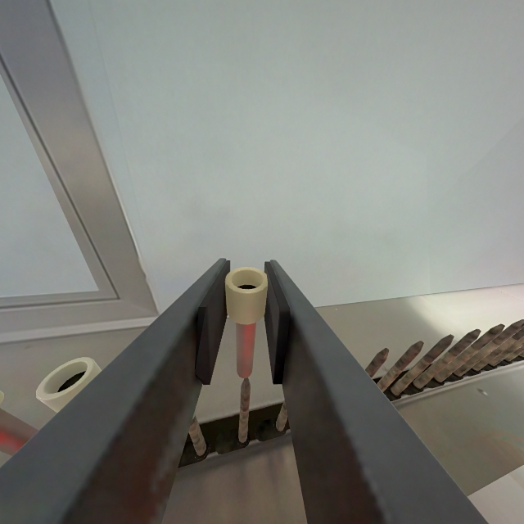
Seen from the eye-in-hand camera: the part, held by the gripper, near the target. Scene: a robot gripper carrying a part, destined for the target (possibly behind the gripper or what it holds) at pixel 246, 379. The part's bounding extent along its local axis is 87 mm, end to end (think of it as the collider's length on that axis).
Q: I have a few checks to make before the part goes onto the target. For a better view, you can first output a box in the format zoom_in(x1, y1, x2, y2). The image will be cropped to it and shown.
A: zoom_in(200, 320, 300, 420)
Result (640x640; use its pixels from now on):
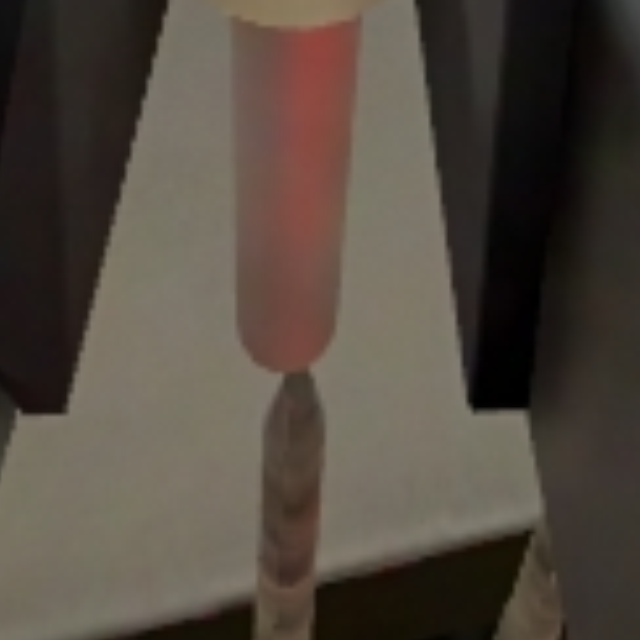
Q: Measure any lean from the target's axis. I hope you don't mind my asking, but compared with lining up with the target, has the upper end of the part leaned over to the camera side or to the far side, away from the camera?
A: Camera side
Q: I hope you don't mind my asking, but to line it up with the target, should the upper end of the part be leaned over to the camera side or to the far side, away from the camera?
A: Far side
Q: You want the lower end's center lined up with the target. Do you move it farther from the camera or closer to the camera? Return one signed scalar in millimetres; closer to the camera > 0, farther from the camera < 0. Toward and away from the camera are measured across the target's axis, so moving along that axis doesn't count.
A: -3.0
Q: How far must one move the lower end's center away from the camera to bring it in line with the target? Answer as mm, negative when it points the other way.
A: 3.0
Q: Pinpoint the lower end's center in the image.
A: [287, 315]
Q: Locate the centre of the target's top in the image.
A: [297, 381]
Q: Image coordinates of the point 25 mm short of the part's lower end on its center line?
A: [291, 195]
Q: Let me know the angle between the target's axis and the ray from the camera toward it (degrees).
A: 23.9
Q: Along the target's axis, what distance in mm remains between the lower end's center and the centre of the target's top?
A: 22.3 mm
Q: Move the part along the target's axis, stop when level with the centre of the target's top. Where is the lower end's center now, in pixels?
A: [283, 407]
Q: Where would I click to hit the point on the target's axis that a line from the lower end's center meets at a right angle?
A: [303, 288]
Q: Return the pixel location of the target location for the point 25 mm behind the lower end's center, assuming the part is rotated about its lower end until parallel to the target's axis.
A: [293, 189]
